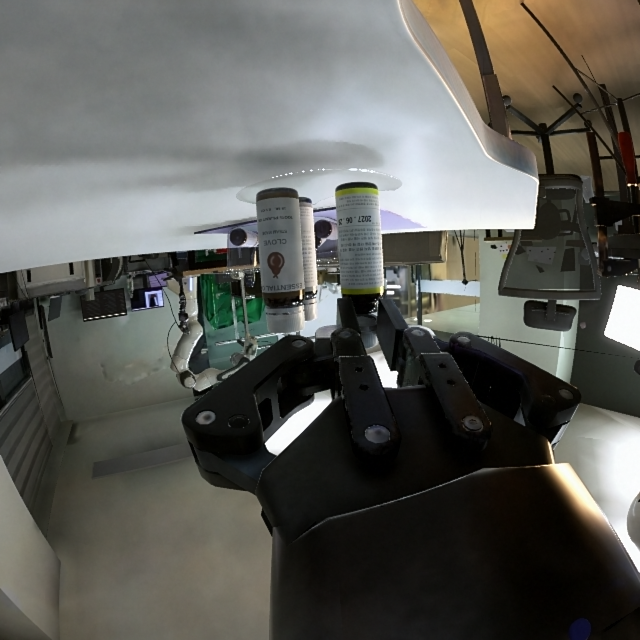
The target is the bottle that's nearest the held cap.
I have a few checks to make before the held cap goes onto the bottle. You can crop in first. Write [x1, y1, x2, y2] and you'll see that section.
[310, 270, 410, 370]
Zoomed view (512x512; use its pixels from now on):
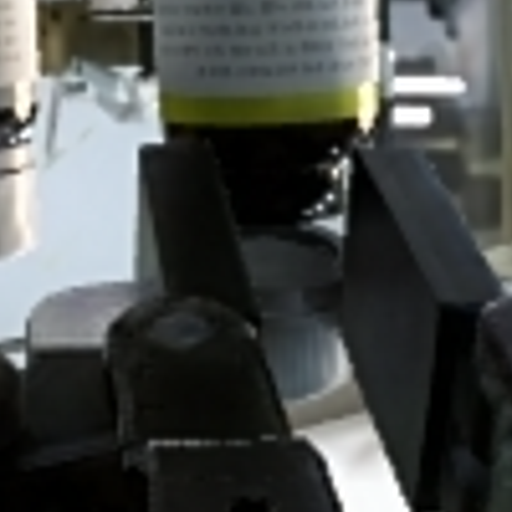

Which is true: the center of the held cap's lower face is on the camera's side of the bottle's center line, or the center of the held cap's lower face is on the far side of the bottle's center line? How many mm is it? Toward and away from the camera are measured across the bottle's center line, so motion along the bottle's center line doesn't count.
Unclear from this view: somewhere between 12 mm to the camera's side and 2 mm to the far side. I'd look again from closer, or from another side.

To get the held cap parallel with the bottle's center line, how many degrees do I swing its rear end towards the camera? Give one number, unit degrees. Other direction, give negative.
10.7

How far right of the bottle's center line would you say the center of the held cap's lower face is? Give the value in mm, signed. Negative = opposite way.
-1

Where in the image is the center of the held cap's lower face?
(264, 249)

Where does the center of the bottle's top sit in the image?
(273, 212)

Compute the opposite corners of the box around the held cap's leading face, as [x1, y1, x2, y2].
[165, 214, 362, 287]

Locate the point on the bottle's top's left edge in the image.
(198, 215)

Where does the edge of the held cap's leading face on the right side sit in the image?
(362, 254)

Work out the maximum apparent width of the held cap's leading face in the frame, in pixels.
197 px

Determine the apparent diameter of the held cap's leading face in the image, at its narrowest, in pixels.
73 px

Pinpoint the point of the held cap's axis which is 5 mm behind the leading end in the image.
(261, 291)

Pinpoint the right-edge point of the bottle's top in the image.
(347, 210)

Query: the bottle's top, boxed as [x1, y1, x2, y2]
[199, 200, 346, 226]

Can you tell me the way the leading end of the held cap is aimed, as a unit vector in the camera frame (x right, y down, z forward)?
[0.01, -0.93, -0.38]

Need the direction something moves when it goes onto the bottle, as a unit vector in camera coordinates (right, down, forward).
[-0.06, -0.98, -0.19]

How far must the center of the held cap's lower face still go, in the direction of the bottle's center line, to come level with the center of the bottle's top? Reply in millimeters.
4 mm

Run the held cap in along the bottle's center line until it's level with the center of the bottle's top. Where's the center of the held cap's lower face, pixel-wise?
(262, 214)
